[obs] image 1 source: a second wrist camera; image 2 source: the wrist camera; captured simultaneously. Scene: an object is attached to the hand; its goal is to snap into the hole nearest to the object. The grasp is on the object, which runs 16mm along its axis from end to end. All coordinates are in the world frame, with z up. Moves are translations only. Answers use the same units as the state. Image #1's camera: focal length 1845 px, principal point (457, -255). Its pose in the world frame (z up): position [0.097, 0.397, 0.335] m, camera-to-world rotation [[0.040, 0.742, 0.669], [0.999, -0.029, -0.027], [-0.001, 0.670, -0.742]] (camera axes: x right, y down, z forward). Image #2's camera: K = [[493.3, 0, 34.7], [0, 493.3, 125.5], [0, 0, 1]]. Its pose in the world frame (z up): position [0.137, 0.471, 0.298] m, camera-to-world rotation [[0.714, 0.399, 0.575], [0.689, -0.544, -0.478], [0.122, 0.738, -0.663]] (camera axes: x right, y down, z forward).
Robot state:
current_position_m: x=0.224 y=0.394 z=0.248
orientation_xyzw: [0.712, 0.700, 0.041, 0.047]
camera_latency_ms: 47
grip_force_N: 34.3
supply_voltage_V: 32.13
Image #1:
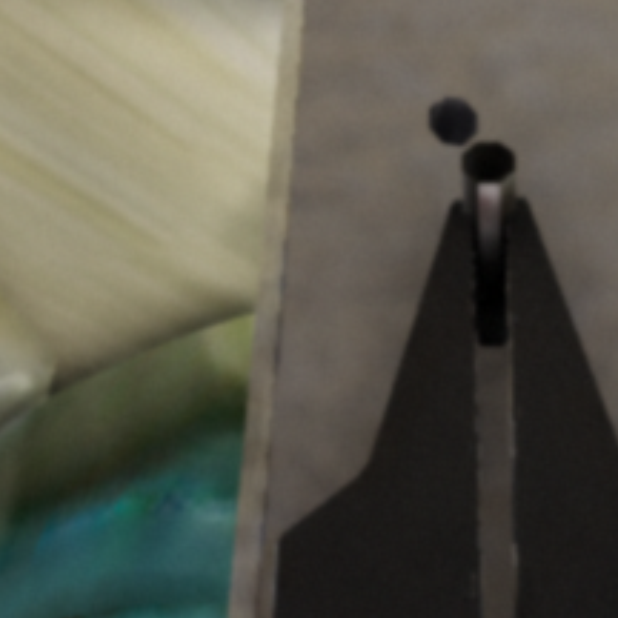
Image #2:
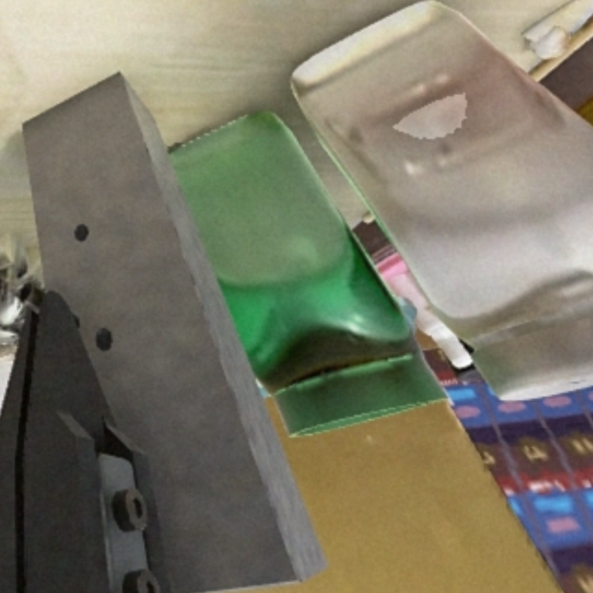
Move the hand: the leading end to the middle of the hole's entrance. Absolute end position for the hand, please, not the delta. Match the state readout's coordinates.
x=0.240 y=0.390 z=0.248

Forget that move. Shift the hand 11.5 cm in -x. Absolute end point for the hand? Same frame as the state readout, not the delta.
x=0.109 y=0.394 z=0.248
